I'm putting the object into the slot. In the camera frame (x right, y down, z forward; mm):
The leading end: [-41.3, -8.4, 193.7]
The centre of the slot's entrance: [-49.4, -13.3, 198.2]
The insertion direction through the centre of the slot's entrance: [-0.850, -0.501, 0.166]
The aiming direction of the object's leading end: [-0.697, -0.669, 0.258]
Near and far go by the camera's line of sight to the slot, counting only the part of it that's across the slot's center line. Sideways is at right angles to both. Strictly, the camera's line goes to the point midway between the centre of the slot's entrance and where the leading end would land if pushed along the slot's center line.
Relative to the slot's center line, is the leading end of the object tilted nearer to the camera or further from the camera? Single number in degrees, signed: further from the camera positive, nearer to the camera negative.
5
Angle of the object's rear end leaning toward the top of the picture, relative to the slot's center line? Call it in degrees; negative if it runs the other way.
-13
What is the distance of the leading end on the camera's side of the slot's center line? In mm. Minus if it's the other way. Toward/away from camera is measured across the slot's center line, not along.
2.8
